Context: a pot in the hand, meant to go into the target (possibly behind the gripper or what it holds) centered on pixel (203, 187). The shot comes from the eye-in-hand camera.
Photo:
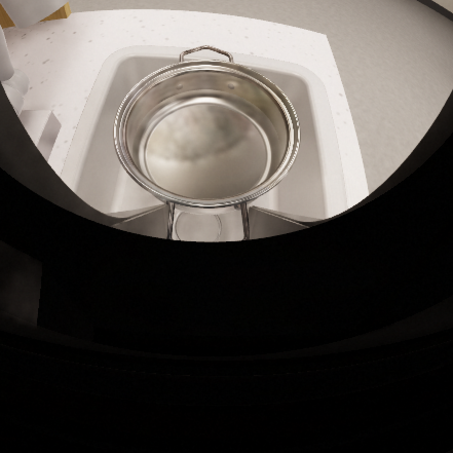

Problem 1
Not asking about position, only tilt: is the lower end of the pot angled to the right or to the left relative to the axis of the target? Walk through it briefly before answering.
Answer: Lower end at x=206, y=150
30 mm back along its center line: x=207, y=119
If it were straight, that would be at x=210, y=119
The difference has a component of 3.5 px to the left
At about 1.92 px/mm, that's 3.5 / 1.92 = 1.8 mm
Its tail end leans asin(1.8 / 30) = 3° that way, so its lower end points to the right
Answer: right
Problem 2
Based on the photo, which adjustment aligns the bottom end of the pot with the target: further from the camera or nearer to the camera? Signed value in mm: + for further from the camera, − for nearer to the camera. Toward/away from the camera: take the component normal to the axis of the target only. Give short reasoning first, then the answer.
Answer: Lower end at x=206, y=150, target at x=203, y=187
Gap along the axis ≈ 3.7 mm
Pushed straight in, it lands at x=205, y=153
Its miss has a component of 34.0 px further from the camera
Scale that way ≈ 1.44 px/mm
Offset = 34.0 / 1.44 = 23.6 mm
Answer: -23.6
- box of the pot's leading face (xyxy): [139, 101, 272, 213]
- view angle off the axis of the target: 26 degrees
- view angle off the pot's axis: 33 degrees
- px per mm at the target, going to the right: 1.7
